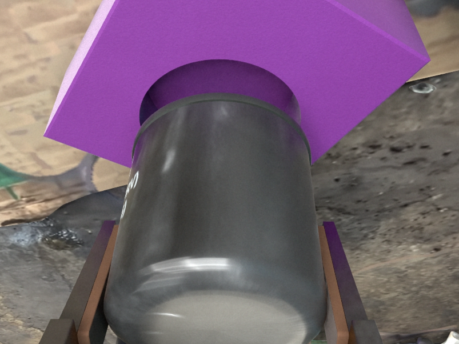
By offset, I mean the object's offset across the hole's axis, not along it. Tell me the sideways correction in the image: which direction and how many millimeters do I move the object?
Left, 0.9 mm
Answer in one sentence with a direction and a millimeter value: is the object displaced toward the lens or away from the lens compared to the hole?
It is displaced 7.9 mm toward the lens.
